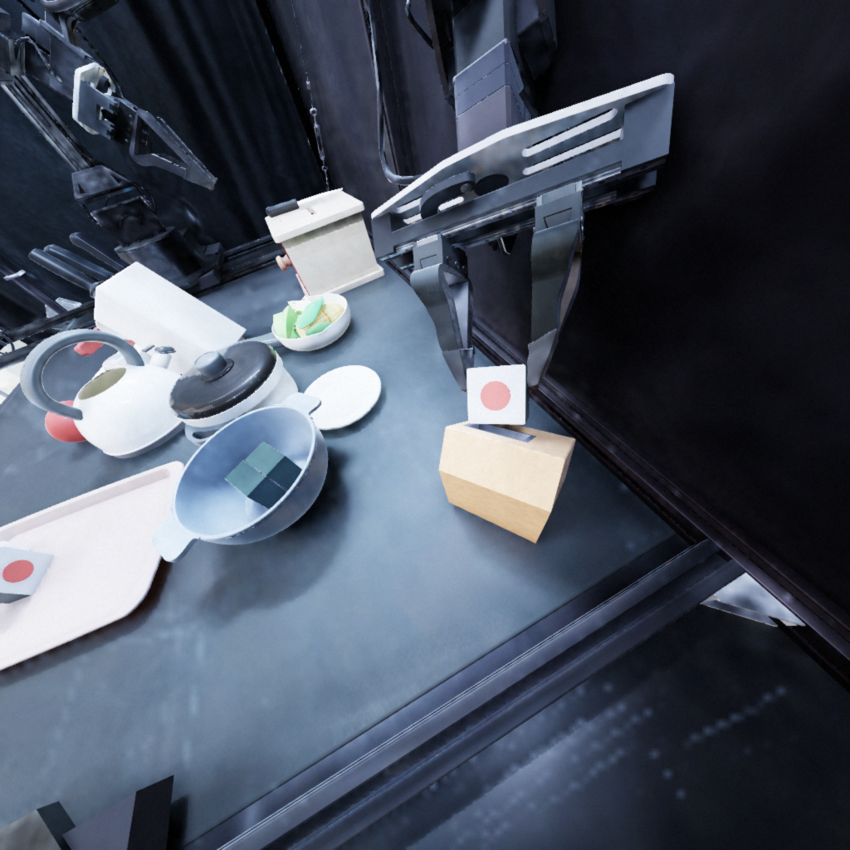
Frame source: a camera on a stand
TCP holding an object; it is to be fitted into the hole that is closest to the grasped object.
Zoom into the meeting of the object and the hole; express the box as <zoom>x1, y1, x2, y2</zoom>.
<zoom>450, 340, 590, 480</zoom>
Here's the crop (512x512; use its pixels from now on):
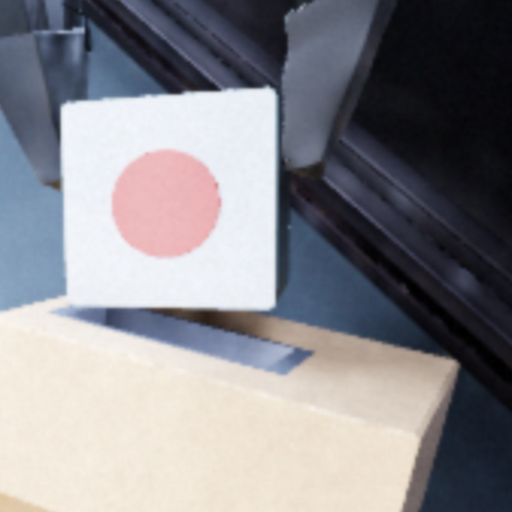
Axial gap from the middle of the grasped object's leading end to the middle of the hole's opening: 6 mm
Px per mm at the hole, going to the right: 5.7
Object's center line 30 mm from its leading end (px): (175, 128)
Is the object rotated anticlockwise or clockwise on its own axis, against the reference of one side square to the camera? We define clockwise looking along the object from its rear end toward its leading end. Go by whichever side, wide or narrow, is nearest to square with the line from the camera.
Clockwise
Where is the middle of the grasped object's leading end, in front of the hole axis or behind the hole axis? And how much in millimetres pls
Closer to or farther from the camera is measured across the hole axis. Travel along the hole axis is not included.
Unclear from this view: somewhere between 9 mm in front and 3 mm behind. A closer look or another angle would help.
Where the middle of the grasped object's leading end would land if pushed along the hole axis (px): (171, 330)
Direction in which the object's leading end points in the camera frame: [0.07, 0.98, 0.19]
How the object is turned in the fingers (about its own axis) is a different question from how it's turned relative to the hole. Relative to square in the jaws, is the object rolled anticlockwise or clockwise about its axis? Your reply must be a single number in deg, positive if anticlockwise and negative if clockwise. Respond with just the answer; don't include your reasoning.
5
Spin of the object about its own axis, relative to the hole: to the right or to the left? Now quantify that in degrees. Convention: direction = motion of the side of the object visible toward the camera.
Right, 7 degrees
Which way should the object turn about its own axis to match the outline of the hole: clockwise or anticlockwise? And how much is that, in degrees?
Clockwise, 7 degrees
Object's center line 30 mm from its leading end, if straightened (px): (212, 129)
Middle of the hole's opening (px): (180, 332)
